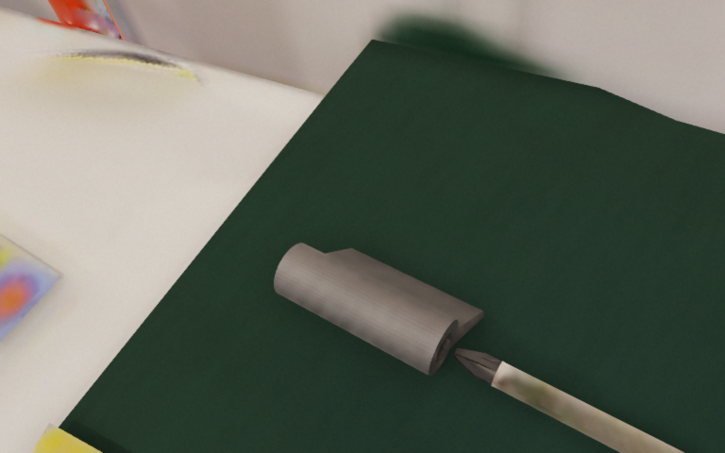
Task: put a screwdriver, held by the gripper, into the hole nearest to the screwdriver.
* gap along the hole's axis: 3.1 mm
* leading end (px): (455, 352)
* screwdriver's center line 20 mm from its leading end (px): (541, 395)
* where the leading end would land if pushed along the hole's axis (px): (443, 346)
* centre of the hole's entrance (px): (443, 347)
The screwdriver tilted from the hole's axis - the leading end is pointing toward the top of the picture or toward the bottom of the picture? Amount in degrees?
1° down
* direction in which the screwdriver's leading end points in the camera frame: [-0.85, -0.38, 0.37]
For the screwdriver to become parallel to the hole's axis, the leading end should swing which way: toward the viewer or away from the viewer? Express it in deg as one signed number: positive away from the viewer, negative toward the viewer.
1
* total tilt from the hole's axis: 2°
